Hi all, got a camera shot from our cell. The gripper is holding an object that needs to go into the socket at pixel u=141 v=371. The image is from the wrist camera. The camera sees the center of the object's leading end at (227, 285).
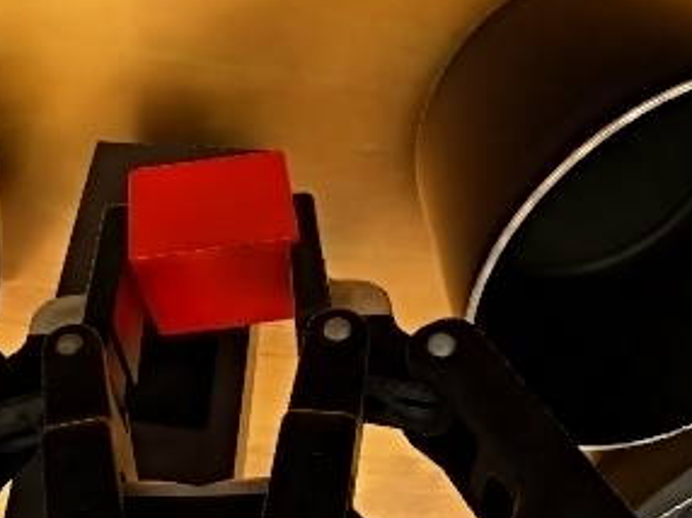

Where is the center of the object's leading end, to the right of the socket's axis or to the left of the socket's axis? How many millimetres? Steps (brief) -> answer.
Leading end at (227, 285), socket at (141, 371)
Gap along the axis ≈ 30.8 mm
Pushed straight in, it lands at (235, 333)
Its miss has a component of 101.8 px right
Scale that way ≈ 3.48 px/mm
Offset = 101.8 / 3.48 = 29.3 mm
Final answer: 29.3 mm right
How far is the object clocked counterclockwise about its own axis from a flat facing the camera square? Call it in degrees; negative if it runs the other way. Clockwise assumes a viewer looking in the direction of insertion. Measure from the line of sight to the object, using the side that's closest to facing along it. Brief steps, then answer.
Across its leading end, its midline runs from (157, 294) to (298, 276)
Square to the camera, that would run from (158, 300) to (297, 270)
So it's rolled about 6° clockwise
Final answer: -6
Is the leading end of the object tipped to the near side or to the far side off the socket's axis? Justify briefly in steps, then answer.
If it were straight, the object would be seen about 27° from end-on
It's seen about 32° from end-on
Its back end leans 32 - 27 = 5° to the far side, so its leading end points to the near side
Final answer: near side
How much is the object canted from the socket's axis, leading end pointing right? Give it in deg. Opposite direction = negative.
+1
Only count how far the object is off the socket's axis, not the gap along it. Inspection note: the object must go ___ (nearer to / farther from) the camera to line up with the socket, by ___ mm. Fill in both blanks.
Nearer to, 2.6 mm
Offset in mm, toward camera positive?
-2.6 mm
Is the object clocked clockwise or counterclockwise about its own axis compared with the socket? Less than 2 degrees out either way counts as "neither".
counterclockwise
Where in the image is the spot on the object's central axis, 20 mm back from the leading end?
(217, 241)
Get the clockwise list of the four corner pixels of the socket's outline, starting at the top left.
(82, 316), (219, 329), (206, 429), (61, 411)
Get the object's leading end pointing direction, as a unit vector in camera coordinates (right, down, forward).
[0.09, 0.71, 0.70]
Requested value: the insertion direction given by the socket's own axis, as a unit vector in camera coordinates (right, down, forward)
[0.04, 0.65, 0.76]
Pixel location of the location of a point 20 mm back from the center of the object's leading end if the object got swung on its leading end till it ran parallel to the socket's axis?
(221, 246)
